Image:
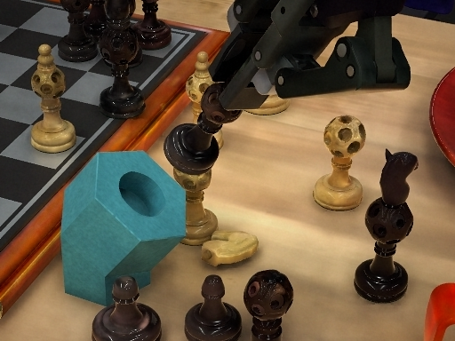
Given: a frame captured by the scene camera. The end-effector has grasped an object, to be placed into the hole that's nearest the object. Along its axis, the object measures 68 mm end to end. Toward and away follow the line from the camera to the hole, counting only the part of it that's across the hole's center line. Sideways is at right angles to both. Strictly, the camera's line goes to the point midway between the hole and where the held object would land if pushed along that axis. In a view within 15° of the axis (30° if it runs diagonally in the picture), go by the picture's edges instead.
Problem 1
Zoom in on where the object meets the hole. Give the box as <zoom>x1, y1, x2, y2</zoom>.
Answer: <zoom>30, 90, 230, 290</zoom>
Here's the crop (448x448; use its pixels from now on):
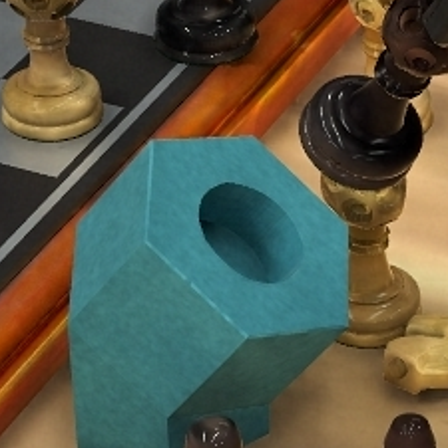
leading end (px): (354, 142)
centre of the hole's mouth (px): (251, 232)
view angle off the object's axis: 43°
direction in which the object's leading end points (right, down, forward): [-0.40, 0.56, 0.73]
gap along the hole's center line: 47.7 mm
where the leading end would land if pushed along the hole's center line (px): (243, 257)
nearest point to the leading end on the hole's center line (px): (361, 117)
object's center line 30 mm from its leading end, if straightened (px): (429, 64)
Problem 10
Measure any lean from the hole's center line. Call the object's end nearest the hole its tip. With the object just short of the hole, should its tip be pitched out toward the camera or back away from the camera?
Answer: Out toward the camera
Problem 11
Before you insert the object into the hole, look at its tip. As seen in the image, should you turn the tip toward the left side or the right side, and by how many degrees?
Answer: The left side, 7 degrees
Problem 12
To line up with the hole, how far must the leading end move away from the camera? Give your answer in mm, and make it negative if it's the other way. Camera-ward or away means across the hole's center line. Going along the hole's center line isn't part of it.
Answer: 8.7
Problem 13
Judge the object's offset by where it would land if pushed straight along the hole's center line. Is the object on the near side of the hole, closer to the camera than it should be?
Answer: Yes
